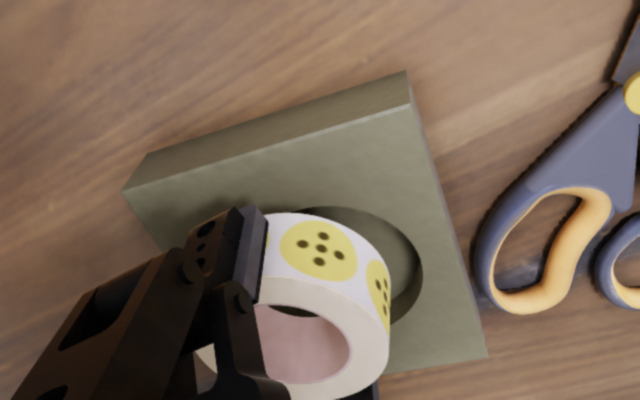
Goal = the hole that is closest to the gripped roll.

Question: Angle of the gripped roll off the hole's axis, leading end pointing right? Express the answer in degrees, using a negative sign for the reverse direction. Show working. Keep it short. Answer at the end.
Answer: Leading end at (299, 281)
20 mm back along its center line: (290, 327)
If it were straight, that would be at (292, 324)
The difference has a component of 1.6 px left
At about 3.11 px/mm, that's 1.6 / 3.11 = 0.5 mm
Its tail end leans asin(0.5 / 20) = 1° that way, so its leading end points right
So: 1
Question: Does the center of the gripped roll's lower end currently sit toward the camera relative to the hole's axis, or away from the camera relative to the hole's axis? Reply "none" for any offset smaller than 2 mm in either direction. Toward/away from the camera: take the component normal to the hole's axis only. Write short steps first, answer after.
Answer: Leading end at (299, 281), hole at (333, 277)
Gap along the axis ≈ 13.0 mm
Pushed straight in, it lands at (303, 256)
Its miss has a component of 17.0 px toward the camera
Scale that way ≈ 1.98 px/mm
Offset = 17.0 / 1.98 = 8.6 mm
So: toward
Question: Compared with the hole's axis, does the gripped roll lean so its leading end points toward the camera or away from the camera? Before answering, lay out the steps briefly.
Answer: Leading end at (299, 281)
20 mm back along its center line: (290, 327)
If it were straight, that would be at (292, 324)
The difference has a component of 3.1 px away from the camera
At about 2.11 px/mm, that's 3.1 / 2.11 = 1.5 mm
Its tail end leans asin(1.5 / 20) = 4° that way, so its leading end points toward the camera
So: toward
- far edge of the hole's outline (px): (324, 336)
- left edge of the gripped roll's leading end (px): (211, 267)
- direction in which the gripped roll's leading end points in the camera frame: [0.12, -0.62, 0.77]
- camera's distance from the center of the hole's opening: 20.2 cm
